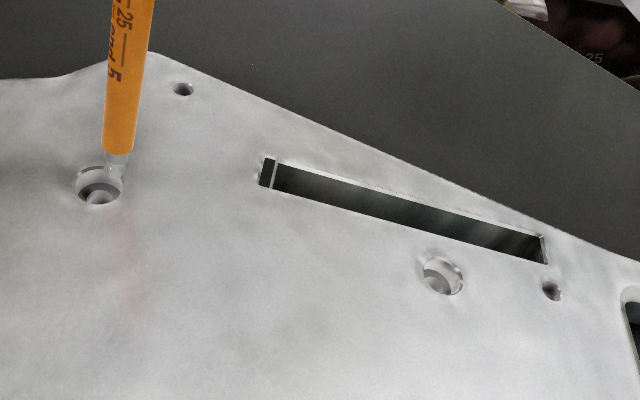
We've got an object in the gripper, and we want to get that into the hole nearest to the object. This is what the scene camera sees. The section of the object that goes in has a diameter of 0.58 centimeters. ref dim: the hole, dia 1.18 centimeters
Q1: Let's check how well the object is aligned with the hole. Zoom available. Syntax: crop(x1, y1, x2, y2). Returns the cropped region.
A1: crop(50, 110, 180, 240)
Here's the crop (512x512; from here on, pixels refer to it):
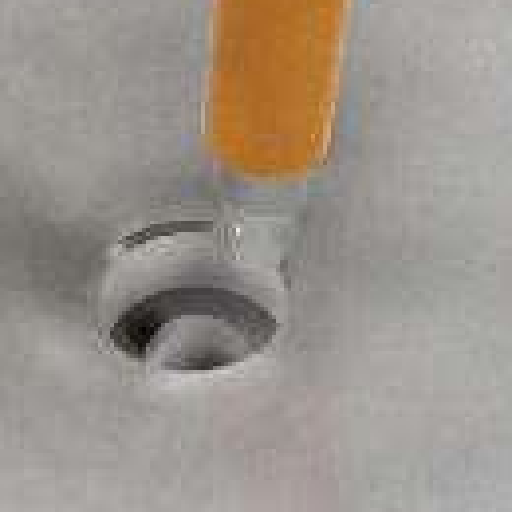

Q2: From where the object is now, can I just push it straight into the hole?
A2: Not yet. Tilt the object's upper end 4.6° left and 2.5° towards the camera, pivoting on its lower end. Shift the object 0.0038 m left and 0.0024 m towards the camera. Then guide it straight in.
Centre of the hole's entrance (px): (193, 294)
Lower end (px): (252, 252)
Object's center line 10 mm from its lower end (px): (263, 150)
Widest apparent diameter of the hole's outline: 190 px
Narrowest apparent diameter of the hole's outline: 139 px
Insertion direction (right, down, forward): [-0.28, 0.59, 0.75]
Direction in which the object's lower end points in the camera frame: [-0.35, 0.63, 0.70]
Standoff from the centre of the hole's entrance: 0.0014 m
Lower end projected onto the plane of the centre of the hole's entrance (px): (252, 265)
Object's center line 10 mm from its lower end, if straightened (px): (250, 155)
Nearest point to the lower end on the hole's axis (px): (192, 281)
